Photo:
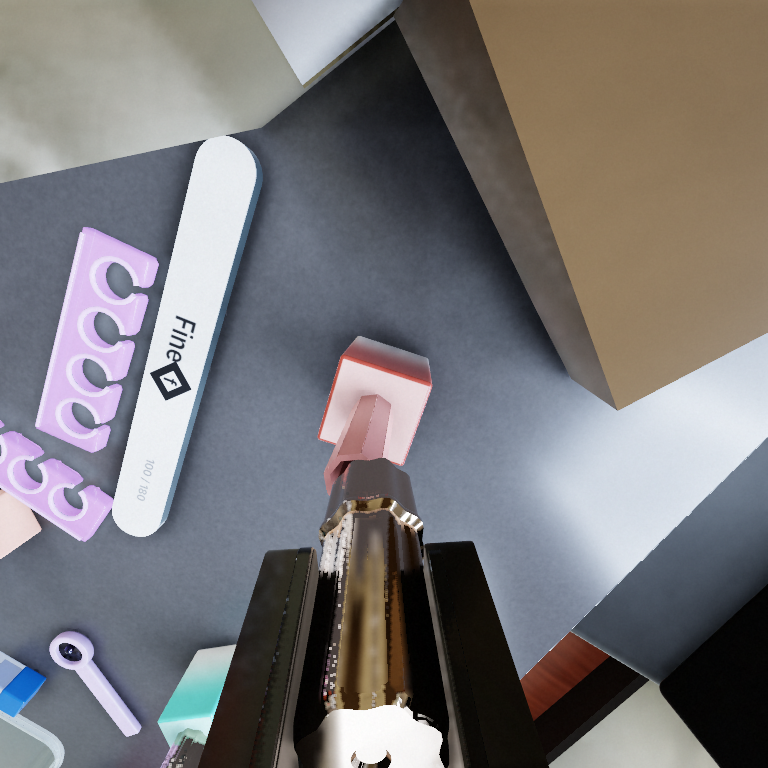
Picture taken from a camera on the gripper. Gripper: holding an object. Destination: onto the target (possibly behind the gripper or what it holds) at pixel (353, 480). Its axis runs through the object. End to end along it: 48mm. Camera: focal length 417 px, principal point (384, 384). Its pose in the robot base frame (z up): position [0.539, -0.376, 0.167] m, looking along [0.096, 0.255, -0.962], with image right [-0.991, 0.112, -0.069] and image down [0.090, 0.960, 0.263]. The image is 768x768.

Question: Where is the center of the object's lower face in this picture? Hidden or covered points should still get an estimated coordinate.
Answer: (372, 493)
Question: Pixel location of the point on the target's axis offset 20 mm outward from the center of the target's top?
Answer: (337, 537)
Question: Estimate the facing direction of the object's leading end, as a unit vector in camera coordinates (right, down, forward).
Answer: [-0.02, -0.29, 0.96]
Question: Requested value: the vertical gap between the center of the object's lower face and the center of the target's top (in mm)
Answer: 4.5 mm
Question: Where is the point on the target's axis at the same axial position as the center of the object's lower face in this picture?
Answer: (350, 491)
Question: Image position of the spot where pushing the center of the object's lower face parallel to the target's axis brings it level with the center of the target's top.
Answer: (374, 482)
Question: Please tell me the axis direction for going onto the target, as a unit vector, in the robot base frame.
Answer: [0.00, 0.00, -1.00]
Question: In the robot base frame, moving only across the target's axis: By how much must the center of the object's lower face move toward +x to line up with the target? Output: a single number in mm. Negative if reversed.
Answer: 4.5
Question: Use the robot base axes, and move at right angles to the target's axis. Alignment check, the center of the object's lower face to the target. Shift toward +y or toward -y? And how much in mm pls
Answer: -y, 0.8 mm
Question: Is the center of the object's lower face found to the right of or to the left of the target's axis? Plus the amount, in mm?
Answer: right, 4.6 mm
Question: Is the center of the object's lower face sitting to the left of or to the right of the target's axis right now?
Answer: right
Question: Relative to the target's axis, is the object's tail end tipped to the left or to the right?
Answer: right
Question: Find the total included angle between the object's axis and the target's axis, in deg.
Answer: 5°
